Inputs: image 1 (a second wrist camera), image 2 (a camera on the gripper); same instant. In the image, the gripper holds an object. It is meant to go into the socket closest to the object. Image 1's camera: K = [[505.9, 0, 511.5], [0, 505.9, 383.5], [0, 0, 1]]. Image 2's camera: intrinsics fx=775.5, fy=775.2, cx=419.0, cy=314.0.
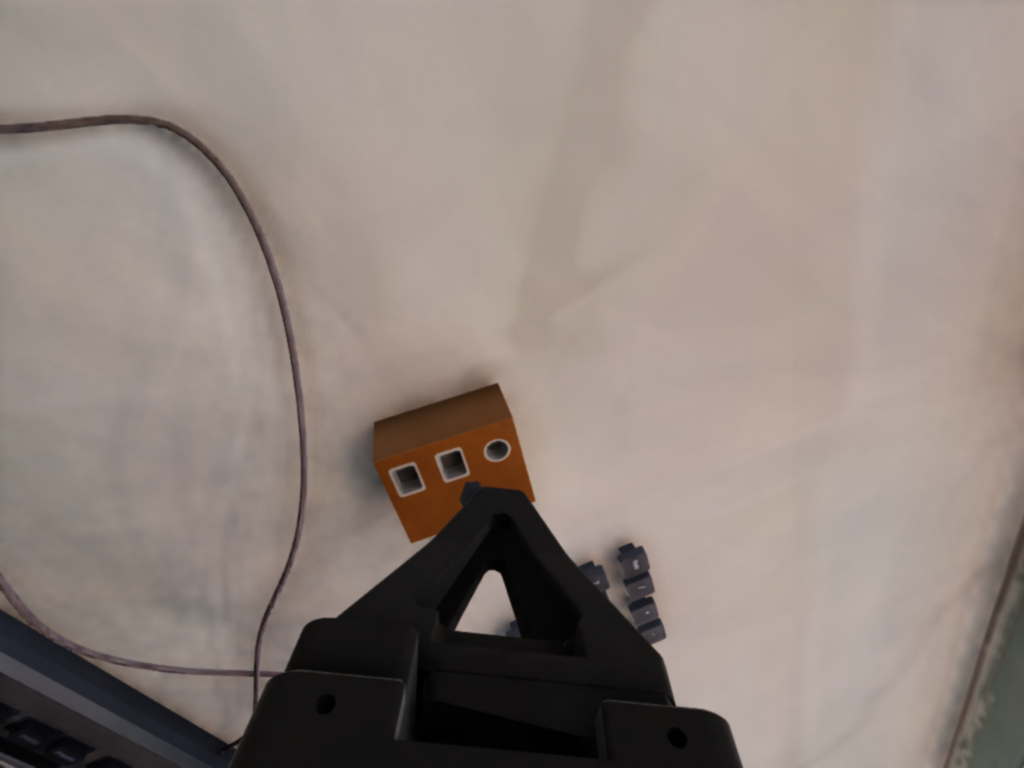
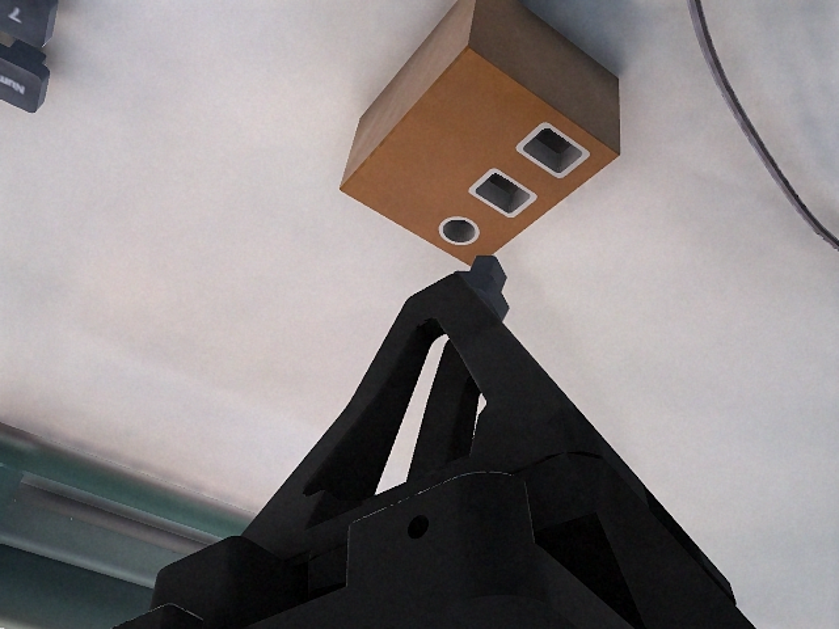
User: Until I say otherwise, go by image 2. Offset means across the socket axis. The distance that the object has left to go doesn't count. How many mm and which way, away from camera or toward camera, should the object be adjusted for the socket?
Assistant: 4.5 mm toward the camera.

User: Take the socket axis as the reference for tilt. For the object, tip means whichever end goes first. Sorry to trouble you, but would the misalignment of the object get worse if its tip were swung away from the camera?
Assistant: No

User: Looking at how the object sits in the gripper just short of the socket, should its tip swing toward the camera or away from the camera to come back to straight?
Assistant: Its tip should swing 6° away from the camera.

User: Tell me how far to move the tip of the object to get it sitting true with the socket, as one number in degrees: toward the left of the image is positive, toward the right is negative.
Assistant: 13°

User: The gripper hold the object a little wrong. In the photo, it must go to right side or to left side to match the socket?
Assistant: Right side

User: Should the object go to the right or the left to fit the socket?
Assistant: It should go to the right.

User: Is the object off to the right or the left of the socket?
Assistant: It's off to the left.

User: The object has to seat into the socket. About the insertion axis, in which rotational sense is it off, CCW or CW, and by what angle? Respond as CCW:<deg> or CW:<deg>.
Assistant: CW:31

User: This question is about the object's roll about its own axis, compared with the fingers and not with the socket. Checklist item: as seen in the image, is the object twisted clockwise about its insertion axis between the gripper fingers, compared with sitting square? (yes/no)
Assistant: Yes

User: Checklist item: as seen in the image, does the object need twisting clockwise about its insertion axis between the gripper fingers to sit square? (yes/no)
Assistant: No

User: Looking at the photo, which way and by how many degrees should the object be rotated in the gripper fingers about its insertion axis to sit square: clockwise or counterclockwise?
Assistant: counterclockwise, 12°
